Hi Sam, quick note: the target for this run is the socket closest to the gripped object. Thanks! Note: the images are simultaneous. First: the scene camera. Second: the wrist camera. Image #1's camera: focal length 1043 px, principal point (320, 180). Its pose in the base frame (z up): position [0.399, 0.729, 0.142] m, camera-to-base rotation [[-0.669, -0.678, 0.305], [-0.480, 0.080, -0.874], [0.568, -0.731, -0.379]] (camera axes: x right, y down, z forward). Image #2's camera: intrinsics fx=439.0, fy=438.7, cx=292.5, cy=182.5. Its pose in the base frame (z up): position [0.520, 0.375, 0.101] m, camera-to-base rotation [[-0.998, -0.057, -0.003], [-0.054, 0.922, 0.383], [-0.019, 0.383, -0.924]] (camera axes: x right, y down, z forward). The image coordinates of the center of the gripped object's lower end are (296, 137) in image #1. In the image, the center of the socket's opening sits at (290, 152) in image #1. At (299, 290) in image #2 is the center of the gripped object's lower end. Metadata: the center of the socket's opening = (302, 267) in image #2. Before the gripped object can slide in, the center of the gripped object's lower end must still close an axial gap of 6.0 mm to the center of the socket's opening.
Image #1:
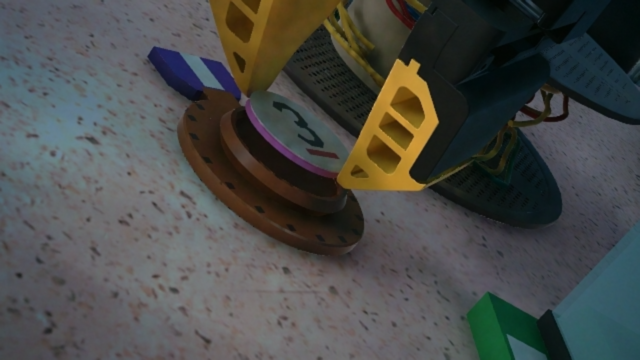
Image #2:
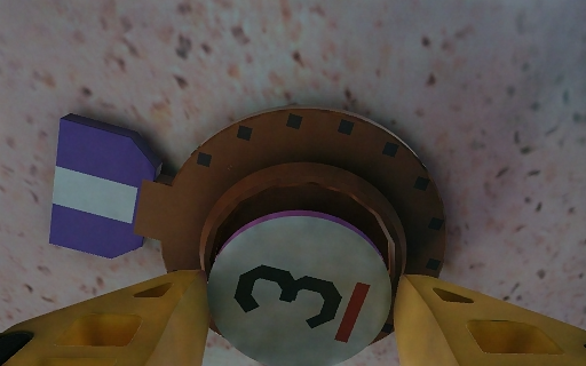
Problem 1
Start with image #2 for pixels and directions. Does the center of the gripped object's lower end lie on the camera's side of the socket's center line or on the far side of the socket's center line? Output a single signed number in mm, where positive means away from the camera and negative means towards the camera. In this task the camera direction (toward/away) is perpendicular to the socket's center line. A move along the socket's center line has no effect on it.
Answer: 2

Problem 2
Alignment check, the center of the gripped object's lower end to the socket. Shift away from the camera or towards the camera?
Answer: towards

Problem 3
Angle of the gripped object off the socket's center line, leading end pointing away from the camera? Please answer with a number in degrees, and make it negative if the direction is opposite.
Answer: 1.1
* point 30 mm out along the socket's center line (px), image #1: (343, 82)
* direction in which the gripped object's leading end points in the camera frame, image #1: [-0.57, 0.73, 0.36]
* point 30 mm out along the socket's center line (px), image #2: (303, 365)
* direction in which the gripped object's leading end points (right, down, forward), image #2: [0.02, -0.37, 0.93]
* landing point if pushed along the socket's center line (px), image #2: (299, 274)
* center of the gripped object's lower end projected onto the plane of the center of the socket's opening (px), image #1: (285, 151)

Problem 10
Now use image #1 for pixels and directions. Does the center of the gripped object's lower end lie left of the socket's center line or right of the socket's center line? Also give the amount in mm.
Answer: 1 mm left

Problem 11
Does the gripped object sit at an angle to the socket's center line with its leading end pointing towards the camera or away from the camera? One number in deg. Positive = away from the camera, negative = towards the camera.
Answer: -1.1

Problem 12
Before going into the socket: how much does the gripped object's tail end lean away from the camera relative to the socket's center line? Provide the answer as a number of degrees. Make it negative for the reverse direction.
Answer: 1.1
